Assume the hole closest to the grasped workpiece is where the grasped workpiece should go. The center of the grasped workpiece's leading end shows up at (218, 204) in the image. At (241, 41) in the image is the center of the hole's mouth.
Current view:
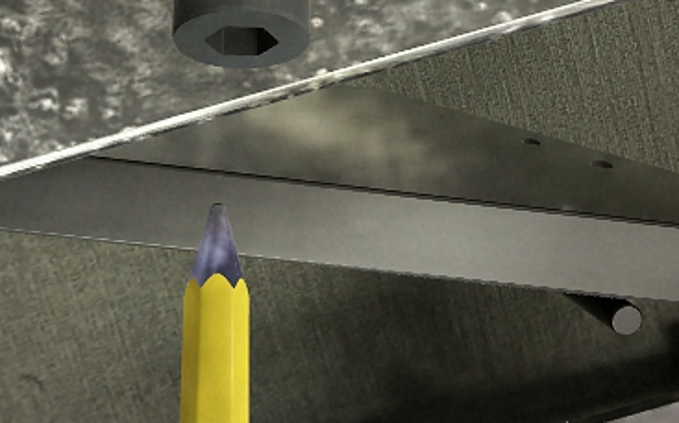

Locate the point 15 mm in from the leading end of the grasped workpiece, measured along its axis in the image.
(215, 324)

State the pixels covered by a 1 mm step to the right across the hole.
8.4

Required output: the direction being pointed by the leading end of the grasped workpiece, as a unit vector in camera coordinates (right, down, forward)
[0.00, -0.90, 0.44]

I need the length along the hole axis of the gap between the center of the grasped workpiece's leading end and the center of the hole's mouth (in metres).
0.017

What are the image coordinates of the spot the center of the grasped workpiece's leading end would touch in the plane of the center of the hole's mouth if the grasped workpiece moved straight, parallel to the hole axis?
(220, 75)

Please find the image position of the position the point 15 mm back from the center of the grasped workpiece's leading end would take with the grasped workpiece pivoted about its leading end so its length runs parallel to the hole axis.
(215, 327)

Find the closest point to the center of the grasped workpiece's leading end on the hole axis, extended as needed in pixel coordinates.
(240, 181)

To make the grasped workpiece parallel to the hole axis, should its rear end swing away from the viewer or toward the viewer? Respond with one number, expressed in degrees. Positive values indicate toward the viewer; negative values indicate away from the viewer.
-7

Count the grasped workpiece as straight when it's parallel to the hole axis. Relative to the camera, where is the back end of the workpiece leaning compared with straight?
Toward the camera

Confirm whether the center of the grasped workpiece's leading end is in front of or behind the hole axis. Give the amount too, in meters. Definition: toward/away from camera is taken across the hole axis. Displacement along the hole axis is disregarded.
0.010 m behind

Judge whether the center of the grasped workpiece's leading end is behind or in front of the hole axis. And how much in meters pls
0.010 m behind
